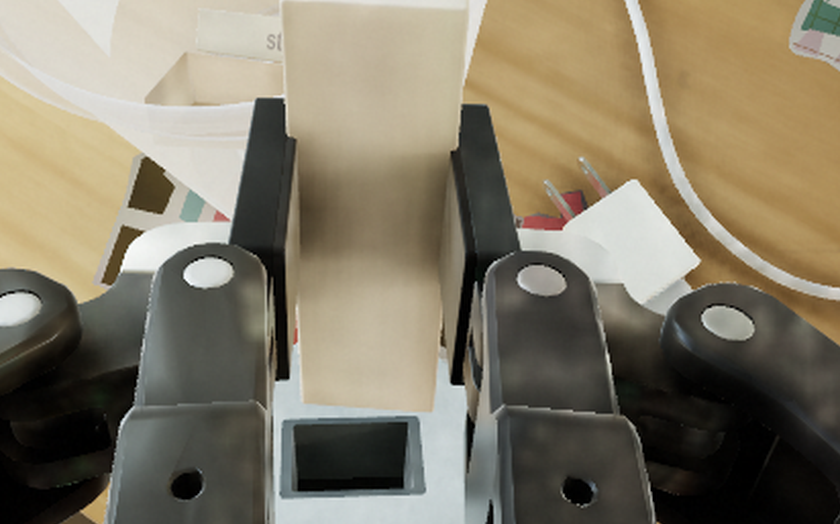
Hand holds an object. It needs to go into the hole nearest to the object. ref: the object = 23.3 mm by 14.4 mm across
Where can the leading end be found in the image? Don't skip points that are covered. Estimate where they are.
x=370, y=379
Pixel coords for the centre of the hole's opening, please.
x=351, y=455
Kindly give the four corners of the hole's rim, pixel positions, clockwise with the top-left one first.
x=292, y=424, x=408, y=421, x=414, y=488, x=291, y=492
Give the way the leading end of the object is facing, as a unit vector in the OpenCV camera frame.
[-0.02, 0.77, 0.63]
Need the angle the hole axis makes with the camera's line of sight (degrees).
30°
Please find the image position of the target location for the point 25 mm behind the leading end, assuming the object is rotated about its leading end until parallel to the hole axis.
x=373, y=289
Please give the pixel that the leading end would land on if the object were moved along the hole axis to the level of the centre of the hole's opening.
x=367, y=453
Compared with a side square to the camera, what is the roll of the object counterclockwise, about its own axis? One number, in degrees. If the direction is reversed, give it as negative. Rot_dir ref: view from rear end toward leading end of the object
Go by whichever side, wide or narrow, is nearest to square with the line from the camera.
-4
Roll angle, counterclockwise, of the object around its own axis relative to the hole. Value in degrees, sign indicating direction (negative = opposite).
-7
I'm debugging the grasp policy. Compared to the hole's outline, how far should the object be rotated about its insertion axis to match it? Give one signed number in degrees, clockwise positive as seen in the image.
-7°
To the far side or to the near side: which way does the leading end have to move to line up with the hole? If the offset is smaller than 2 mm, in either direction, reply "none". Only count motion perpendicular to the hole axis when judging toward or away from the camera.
none
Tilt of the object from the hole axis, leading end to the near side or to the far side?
Near side
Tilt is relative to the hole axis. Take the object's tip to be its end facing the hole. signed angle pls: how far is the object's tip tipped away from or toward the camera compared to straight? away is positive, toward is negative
-7°
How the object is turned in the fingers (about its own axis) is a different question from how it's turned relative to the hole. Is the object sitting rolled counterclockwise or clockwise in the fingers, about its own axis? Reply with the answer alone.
Clockwise
